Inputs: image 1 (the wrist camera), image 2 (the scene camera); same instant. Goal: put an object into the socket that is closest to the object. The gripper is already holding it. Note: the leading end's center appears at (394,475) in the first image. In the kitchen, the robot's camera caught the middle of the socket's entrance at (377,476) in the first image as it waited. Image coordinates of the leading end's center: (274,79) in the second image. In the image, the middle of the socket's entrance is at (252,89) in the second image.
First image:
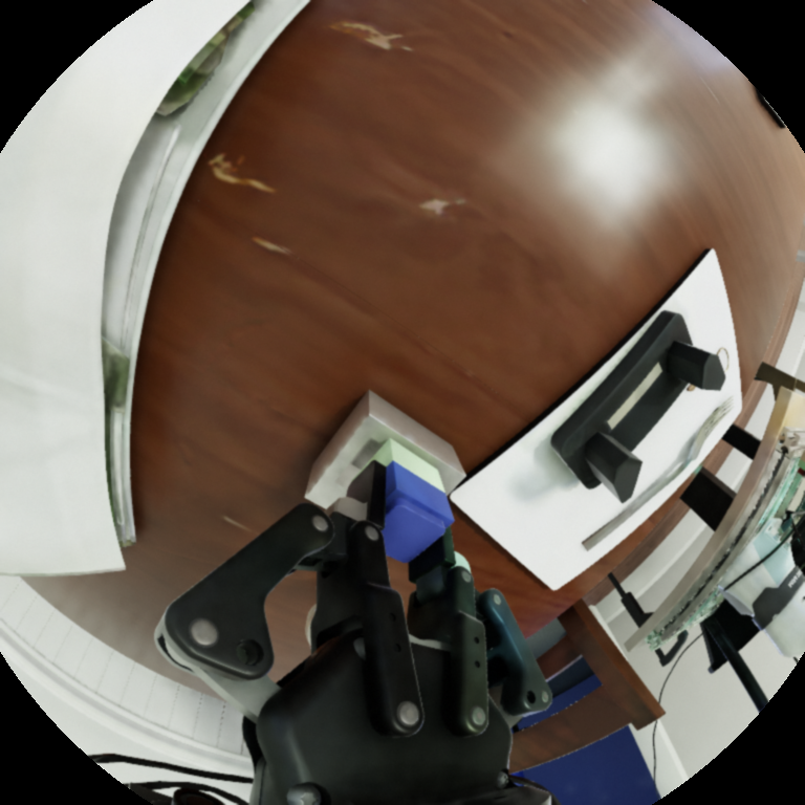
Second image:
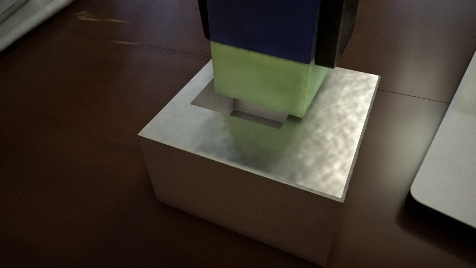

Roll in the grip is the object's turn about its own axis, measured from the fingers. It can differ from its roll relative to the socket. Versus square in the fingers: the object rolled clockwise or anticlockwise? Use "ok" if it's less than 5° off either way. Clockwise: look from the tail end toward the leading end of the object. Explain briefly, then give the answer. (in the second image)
Across its leading end, its midline runs from (235,69) to (317,91)
Square in the fingers, that would run from (235,69) to (317,91)
So it's rolled about 0°
=> ok

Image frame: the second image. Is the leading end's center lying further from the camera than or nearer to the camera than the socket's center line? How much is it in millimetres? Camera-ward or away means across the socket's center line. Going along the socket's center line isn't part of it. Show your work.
The second image: leading end at (274,79), socket at (252,89)
The first image: leading end at (394,475), socket at (377,476)
Let g be the gap along the axis, d the offset away from the second image's camera, and s the offset to the right in the second image
s ≈ 7.9 mm
In the second image it looks 3.3 mm out along the axis: 0.82 g + 0.58 d - 0.02 s = 3.3
In the first image it looks 0.1 mm out along the axis: 0.57 g - 0.79 d + 0.25 s = 0.1
Solving: g = 1.7 mm, d = 3.6 mm
=> Further, 3.6 mm

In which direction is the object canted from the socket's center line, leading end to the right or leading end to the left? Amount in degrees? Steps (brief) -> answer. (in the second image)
Leading end at (274,79)
20 mm back along its center line: (277,27)
If it were straight, that would be at (277,27)
The difference has a component of 0.3 px to the right
At about 3.15 px/mm, that's 0.3 / 3.15 = 0.1 mm
Its tail end leans asin(0.1 / 20) = 0° that way
=> 0°
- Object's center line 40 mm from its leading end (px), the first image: (402,530)
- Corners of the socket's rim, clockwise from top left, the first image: (370,437), (421,469), (384,509), (334,482)
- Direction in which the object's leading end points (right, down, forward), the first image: [-0.10, -0.39, 0.92]
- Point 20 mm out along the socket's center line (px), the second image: (252,37)
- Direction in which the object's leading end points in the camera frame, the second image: [0.03, 0.72, 0.69]
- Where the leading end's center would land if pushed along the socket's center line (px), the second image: (274,83)
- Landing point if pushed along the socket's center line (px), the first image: (394,473)

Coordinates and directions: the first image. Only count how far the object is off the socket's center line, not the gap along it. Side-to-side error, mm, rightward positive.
8.6 mm
